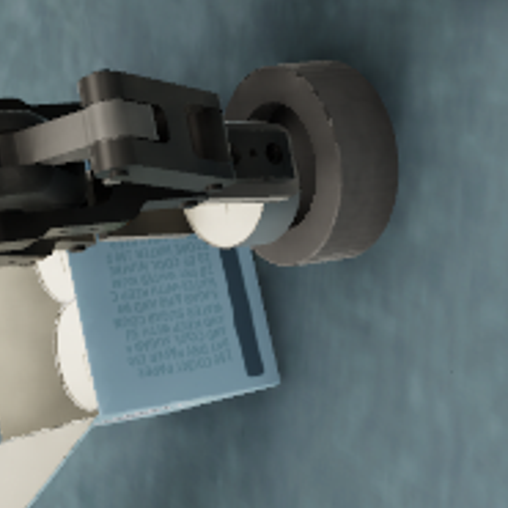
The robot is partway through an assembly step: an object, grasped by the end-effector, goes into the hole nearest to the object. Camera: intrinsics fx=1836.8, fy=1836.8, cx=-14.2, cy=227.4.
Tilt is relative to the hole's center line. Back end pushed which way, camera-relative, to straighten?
Away from the camera.
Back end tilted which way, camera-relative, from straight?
Toward the camera.
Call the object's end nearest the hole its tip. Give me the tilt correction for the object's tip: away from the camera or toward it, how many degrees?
Toward the camera, 8°
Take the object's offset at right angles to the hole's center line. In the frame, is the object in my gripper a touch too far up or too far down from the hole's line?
down
